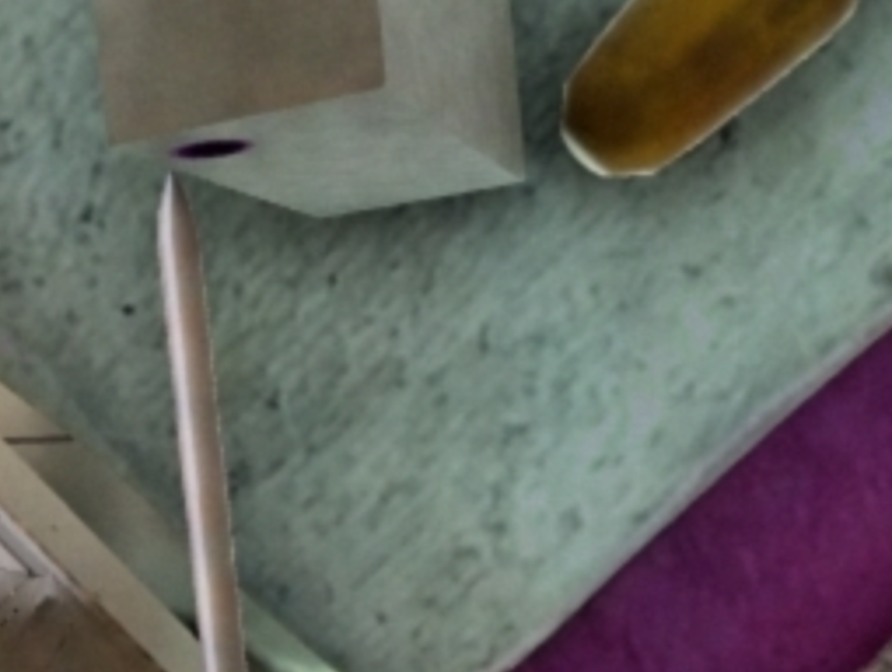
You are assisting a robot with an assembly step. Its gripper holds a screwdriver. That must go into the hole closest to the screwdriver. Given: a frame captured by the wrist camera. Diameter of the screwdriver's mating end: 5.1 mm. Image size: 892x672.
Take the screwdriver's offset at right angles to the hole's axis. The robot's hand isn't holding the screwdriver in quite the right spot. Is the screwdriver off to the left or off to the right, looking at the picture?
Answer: It's off to the left.

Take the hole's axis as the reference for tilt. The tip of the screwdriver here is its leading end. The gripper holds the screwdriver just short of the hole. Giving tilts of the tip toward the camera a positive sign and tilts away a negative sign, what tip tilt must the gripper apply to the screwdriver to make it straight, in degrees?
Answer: +6°
